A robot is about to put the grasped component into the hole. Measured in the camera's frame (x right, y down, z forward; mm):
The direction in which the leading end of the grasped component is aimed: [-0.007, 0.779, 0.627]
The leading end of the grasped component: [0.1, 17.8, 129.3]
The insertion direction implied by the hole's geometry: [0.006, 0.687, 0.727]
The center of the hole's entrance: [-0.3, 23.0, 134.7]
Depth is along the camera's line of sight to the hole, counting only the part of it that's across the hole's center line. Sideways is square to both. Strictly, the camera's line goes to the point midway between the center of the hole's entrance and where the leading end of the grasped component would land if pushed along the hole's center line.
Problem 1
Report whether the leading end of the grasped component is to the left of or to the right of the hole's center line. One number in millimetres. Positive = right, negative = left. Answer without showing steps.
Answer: 0
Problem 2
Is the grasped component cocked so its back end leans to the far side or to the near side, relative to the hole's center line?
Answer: far side
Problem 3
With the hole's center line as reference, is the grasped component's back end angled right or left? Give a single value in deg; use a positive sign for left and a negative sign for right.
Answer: -1
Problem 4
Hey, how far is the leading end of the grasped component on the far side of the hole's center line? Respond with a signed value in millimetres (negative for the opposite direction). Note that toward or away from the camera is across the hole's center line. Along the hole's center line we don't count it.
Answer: 0
